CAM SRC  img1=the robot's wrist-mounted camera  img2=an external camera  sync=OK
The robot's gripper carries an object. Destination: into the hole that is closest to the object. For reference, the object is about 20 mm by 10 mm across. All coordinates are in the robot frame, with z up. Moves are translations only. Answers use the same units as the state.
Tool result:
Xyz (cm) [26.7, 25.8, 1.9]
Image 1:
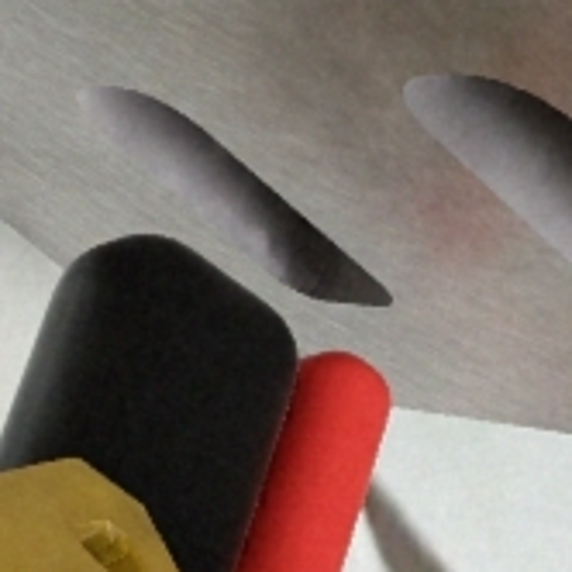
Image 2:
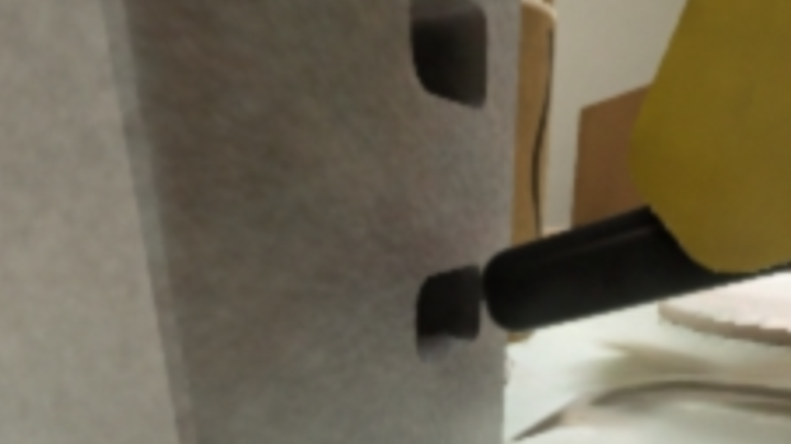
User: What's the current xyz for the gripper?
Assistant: [26.7, 25.8, 1.9]
